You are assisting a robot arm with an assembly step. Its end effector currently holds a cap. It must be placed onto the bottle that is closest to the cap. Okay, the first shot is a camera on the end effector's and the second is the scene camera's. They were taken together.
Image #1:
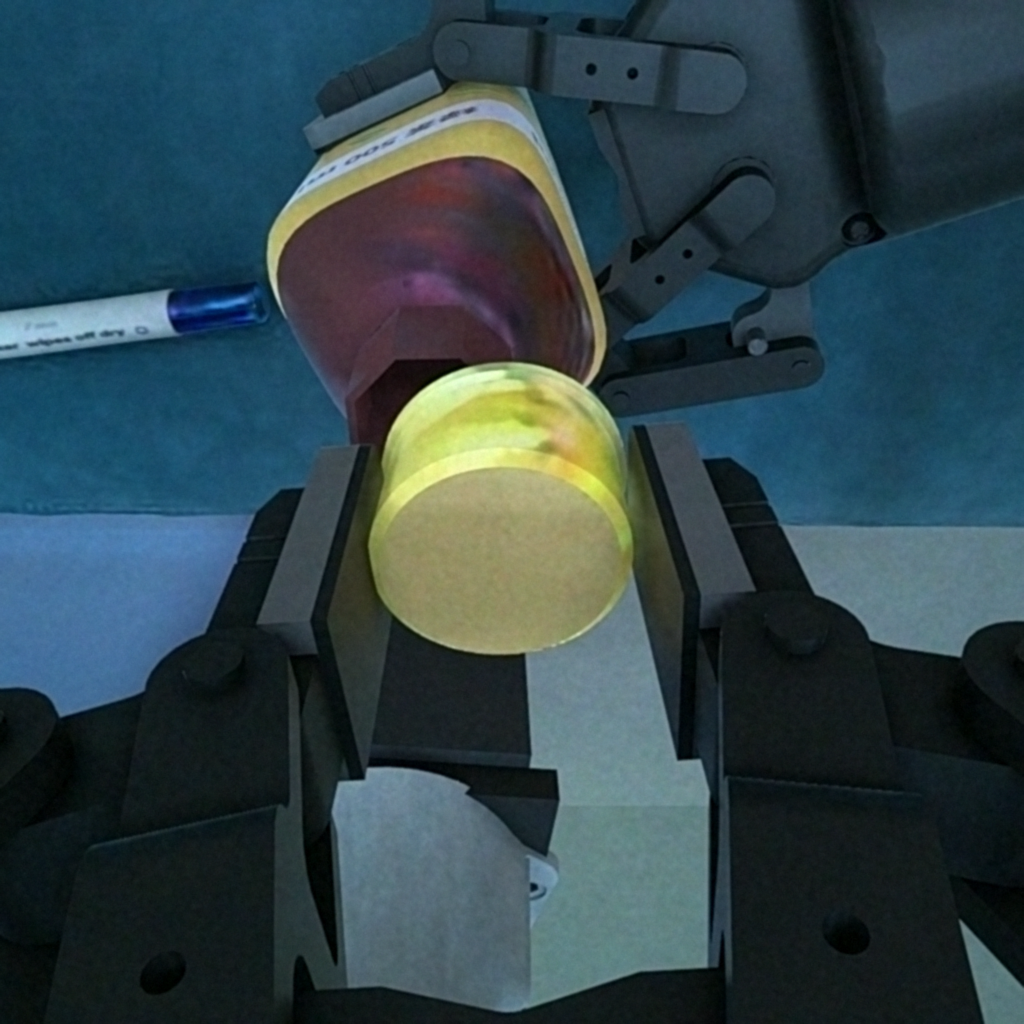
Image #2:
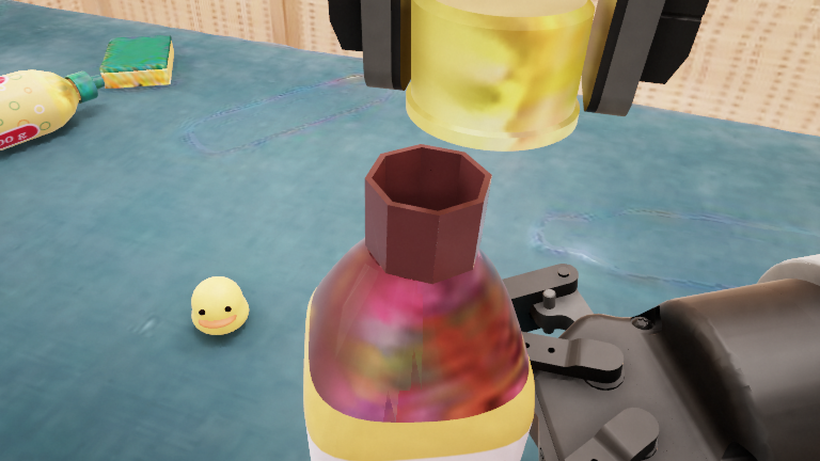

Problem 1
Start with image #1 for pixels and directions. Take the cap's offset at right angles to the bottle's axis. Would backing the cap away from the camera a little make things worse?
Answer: No
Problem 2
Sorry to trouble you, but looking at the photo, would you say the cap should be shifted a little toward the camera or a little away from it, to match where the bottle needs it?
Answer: away
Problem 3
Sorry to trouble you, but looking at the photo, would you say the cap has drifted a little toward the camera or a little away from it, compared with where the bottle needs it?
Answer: toward
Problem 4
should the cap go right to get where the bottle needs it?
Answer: no
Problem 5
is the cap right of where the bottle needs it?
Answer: yes
